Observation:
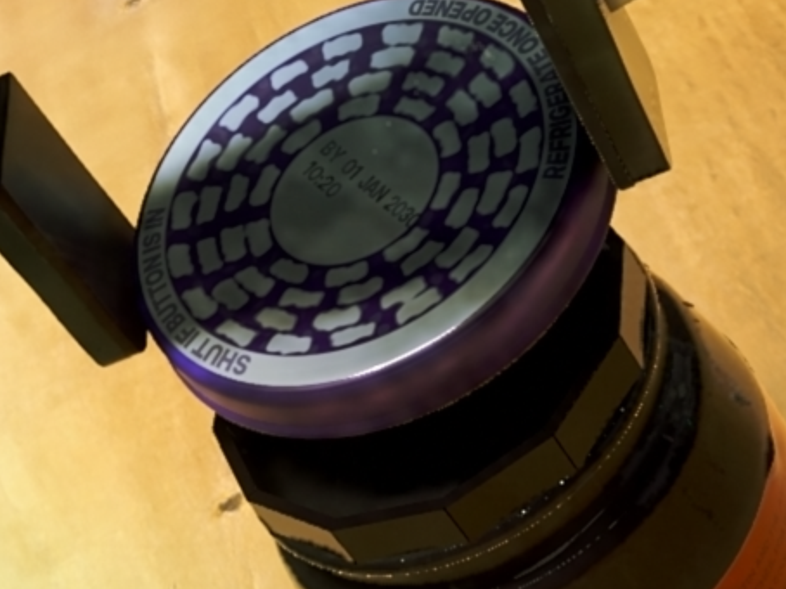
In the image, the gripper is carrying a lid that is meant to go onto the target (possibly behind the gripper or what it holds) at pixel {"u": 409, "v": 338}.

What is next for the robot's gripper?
Tilt the lid's top 8° away from the camera, pivoting on its bottom. Shift the lid 5.4 mm left and 11.7 mm toward the camera. Then push it straight on.
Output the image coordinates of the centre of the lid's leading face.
(376, 221)
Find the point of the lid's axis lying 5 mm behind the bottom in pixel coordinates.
(360, 200)
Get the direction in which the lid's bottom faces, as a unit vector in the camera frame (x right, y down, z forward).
[0.49, 0.55, 0.68]
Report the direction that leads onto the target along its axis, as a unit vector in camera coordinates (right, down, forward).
[0.53, 0.63, 0.57]
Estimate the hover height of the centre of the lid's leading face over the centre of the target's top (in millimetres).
10.0 mm
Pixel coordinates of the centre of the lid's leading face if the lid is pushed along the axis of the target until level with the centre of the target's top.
(410, 269)
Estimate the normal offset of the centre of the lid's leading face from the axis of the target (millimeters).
12.9 mm
